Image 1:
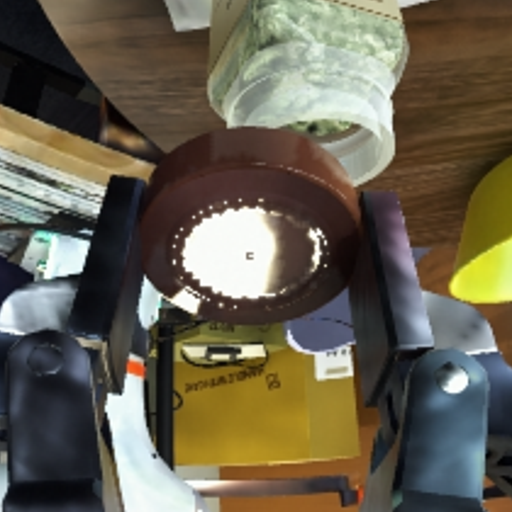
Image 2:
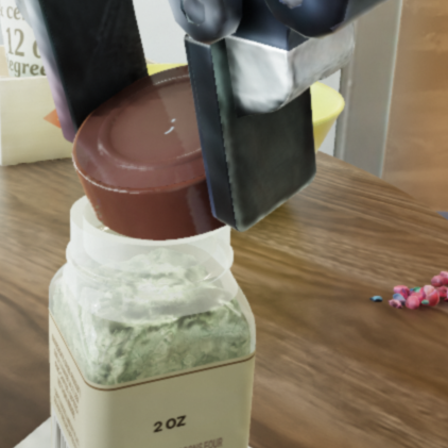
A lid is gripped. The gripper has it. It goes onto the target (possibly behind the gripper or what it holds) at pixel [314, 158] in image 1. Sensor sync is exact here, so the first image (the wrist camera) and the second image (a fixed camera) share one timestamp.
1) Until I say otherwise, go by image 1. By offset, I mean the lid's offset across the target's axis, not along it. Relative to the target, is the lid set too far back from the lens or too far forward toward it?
Too far forward toward the lens, 4 mm.
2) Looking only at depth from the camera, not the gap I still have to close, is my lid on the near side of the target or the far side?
It's on the near side.
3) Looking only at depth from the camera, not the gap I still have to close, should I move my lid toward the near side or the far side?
Toward the far side.
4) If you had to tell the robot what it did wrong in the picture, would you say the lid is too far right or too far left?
I'd say it's too far left.
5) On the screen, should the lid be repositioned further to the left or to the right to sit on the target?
It should be repositioned further to the right.
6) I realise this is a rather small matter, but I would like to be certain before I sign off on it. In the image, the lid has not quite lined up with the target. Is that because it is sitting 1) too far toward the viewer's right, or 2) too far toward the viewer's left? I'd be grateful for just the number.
2
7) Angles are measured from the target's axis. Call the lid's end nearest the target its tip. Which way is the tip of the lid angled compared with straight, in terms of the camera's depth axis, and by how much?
Away from the camera, 24.4°
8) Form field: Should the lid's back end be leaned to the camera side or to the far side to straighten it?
The back end should be leaned 24.4° to the far side.
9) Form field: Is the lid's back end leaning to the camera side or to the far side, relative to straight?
The back end leans 24.4° to the camera side.
